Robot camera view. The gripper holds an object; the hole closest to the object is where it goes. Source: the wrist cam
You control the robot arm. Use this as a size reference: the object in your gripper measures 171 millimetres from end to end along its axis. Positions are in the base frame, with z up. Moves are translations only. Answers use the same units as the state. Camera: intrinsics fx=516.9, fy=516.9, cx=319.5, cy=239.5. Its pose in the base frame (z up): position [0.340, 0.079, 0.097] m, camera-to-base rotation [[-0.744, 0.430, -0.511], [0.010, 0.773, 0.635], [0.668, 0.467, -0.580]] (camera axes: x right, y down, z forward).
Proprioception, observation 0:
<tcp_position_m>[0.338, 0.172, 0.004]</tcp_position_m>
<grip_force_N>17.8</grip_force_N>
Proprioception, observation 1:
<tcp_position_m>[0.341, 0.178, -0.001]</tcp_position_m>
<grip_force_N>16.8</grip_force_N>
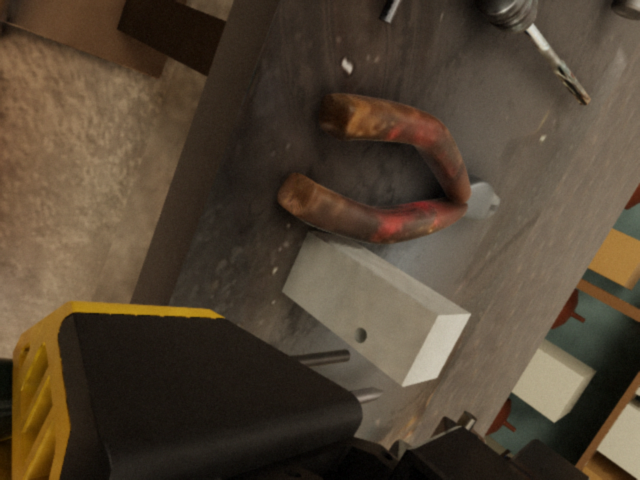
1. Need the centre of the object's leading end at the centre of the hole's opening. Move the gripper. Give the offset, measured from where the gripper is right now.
[-0.011, 0.000, -0.003]
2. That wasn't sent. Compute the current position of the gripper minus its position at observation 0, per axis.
[0.003, 0.006, -0.005]
